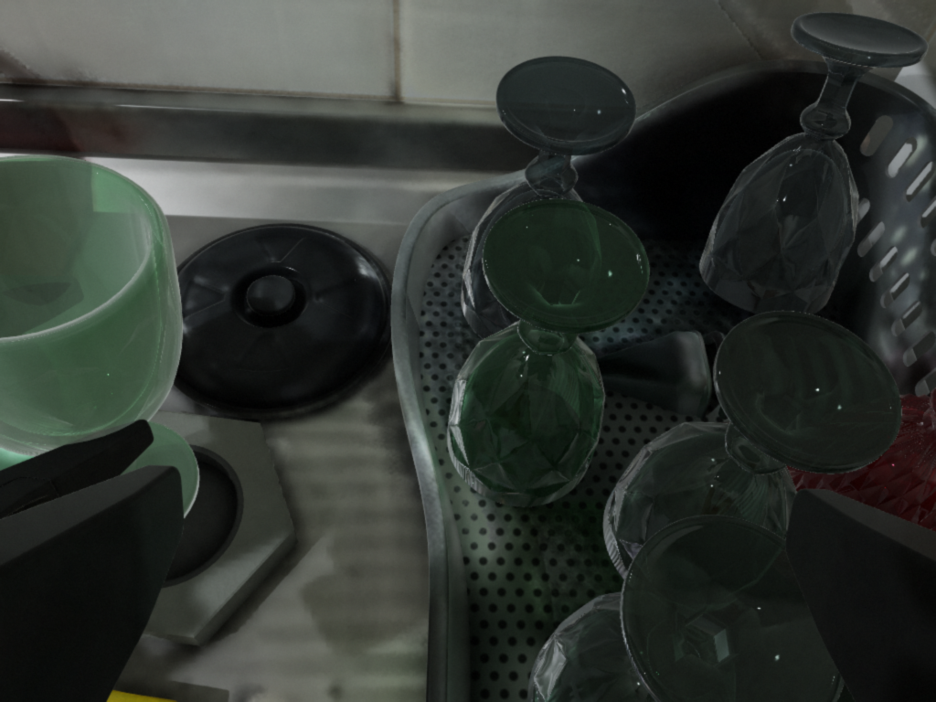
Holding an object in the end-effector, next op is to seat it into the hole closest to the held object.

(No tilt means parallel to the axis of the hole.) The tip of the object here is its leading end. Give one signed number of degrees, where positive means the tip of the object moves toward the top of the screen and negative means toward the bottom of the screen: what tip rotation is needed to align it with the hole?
4

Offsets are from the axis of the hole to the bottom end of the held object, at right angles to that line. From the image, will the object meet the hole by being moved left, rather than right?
No

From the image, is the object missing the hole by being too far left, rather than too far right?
Yes

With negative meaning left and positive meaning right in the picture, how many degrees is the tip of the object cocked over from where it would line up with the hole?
-5°

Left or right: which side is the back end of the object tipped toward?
Right

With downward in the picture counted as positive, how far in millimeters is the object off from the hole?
+1 mm
